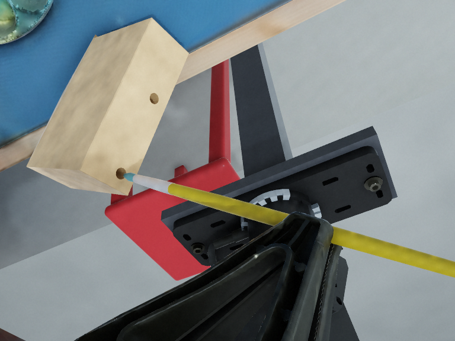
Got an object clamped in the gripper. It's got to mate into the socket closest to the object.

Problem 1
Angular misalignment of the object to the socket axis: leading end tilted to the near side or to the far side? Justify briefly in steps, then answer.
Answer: Leading end at [124, 175]
50 mm back along its center line: [180, 191]
If it were straight, that would be at [190, 180]
The difference has a component of 8.0 px to the near side
At about 1.73 px/mm, that's 8.0 / 1.73 = 4.6 mm
Its tail end leans asin(4.6 / 50) = 5° that way, so its leading end points to the far side
=> Far side

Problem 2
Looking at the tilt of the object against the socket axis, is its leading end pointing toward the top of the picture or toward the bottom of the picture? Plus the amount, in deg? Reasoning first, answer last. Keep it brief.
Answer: Leading end at [124, 175]
50 mm back along its center line: [180, 191]
If it were straight, that would be at [190, 180]
The difference has a component of 11.6 px toward the bottom of the picture
At about 2.32 px/mm, that's 11.6 / 2.32 = 5.0 mm
Its tail end leans asin(5.0 / 50) = 6° that way, so its leading end points toward the top of the picture
=> Up, 6°

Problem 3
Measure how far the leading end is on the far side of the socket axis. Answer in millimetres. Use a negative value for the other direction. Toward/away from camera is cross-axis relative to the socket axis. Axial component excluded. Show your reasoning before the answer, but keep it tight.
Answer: Leading end at [124, 175], socket at [121, 173]
Gap along the axis ≈ 1.6 mm
Pushed straight in, it lands at [123, 175]
Its miss has a component of 2.3 px to the far side
Scale that way ≈ 1.66 px/mm
Offset = 2.3 / 1.66 = 1.4 mm
=> 1.4
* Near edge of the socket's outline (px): [115, 173]
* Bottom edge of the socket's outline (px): [120, 179]
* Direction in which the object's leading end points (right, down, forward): [-0.66, -0.13, 0.74]
